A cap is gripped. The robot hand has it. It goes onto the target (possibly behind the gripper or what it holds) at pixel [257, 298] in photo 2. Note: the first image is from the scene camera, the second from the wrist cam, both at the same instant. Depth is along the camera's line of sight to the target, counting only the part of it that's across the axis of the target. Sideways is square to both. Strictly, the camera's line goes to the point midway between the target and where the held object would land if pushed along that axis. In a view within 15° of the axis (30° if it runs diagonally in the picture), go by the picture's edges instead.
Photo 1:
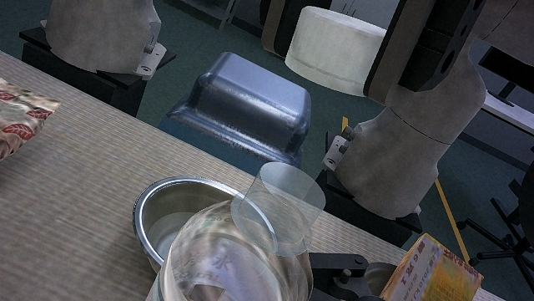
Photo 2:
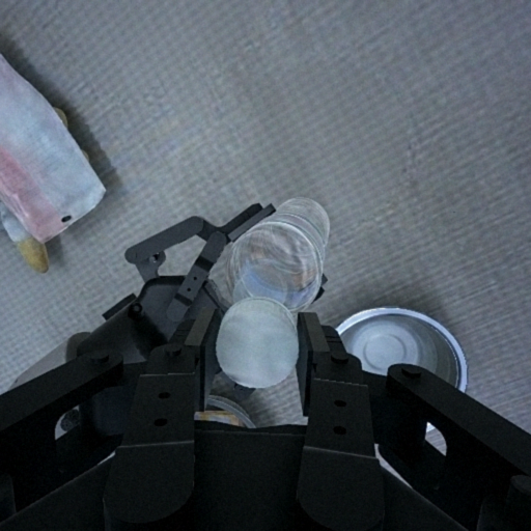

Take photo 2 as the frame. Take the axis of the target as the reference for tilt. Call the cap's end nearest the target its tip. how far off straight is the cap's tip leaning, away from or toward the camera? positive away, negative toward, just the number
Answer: +7°
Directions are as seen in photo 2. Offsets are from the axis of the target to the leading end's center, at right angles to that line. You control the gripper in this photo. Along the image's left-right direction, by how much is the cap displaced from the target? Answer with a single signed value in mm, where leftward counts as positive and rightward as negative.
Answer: -7.3 mm
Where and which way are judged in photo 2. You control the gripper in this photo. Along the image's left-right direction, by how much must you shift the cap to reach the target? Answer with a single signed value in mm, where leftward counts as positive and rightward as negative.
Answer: +7.3 mm
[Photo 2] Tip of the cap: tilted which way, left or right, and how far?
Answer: 7° to the left
